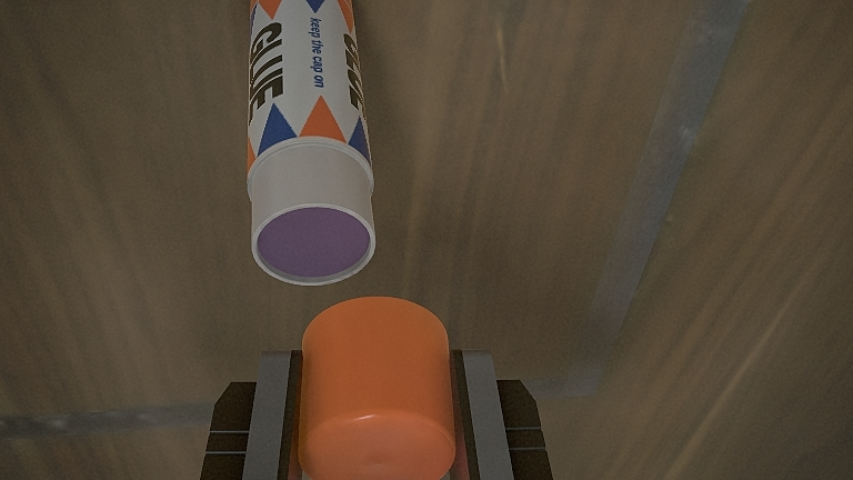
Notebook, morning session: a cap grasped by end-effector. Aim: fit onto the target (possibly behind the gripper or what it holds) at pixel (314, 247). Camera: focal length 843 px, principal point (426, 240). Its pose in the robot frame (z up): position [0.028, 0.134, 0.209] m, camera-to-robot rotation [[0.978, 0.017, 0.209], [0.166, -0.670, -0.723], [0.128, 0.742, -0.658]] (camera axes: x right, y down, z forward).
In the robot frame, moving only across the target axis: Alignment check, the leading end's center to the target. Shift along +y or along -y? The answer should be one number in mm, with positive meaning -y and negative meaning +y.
-1.4
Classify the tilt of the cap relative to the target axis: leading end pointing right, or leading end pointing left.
right
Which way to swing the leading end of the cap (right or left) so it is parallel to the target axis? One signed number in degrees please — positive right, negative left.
-4
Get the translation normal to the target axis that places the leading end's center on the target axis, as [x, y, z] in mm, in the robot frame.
[-10.5, 1.4, 0.0]
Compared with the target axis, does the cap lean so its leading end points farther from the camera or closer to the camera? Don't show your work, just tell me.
farther
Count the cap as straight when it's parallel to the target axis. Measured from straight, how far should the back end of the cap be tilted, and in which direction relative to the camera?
5°, away from the camera
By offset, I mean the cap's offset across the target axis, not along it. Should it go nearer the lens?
Yes
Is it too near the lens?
No
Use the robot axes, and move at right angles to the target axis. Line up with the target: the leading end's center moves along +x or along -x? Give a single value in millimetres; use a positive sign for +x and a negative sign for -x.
-10.5
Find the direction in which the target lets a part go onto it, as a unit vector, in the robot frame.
[0.00, 0.00, -1.00]
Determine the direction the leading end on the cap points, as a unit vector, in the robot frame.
[0.08, -0.07, -0.99]
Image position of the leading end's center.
(375, 344)
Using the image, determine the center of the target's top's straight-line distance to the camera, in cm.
17.1 cm
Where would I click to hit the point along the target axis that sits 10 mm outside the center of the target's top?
(316, 286)
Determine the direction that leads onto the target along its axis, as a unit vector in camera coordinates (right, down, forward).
[-0.13, -0.74, 0.66]
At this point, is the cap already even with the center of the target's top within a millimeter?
no
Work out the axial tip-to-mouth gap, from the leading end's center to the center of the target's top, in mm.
23.0
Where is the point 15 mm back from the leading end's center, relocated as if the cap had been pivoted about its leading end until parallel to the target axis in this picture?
(383, 415)
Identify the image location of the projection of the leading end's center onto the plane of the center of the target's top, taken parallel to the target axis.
(365, 252)
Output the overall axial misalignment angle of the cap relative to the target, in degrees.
6
